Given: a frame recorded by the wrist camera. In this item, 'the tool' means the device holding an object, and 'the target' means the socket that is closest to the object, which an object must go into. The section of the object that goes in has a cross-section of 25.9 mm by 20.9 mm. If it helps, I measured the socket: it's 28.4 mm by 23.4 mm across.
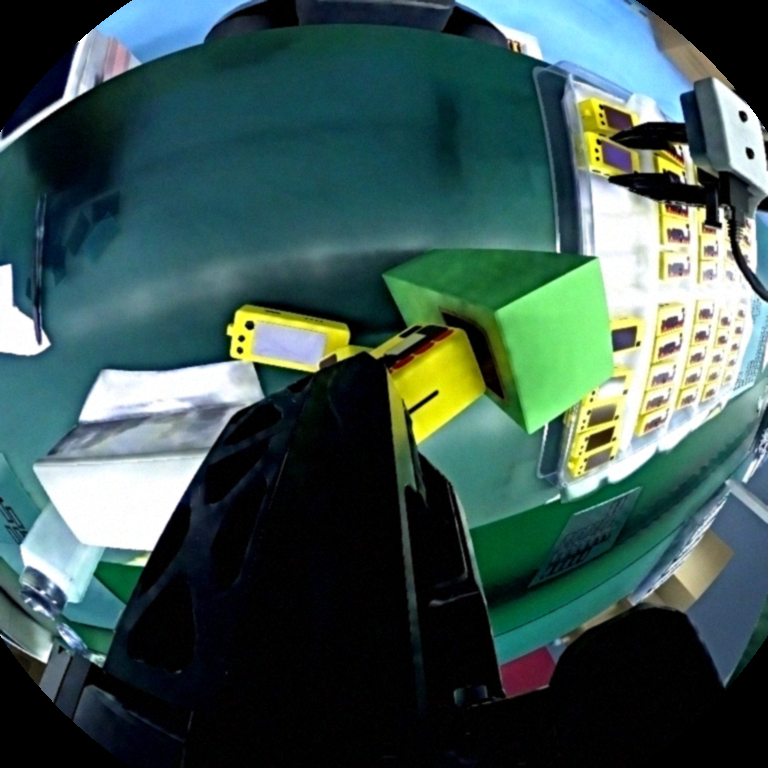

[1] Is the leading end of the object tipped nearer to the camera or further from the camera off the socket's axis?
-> further

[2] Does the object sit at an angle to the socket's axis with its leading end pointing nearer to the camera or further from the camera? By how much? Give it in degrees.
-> 12° further

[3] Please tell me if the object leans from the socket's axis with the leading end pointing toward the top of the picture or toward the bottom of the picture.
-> up

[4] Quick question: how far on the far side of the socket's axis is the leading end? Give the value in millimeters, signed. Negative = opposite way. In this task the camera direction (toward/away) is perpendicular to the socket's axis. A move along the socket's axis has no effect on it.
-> 0

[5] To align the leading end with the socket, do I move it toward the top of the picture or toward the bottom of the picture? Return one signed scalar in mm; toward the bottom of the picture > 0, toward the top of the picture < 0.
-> +3

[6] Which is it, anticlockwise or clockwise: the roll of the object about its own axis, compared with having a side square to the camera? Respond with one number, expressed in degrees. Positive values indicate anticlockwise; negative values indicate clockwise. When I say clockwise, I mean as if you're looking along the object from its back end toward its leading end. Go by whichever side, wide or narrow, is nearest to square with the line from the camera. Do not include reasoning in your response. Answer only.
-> -27

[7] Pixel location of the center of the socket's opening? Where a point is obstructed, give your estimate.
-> [471, 352]

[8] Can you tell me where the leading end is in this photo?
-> [452, 352]

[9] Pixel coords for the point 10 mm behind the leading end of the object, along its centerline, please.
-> [426, 370]

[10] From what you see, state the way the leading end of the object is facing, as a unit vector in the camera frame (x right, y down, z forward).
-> [0.81, -0.55, 0.20]

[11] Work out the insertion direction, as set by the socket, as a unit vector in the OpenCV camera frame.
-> [0.88, -0.48, -0.01]

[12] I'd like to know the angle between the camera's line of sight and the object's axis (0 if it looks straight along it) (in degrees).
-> 65

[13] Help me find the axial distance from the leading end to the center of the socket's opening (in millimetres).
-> 5
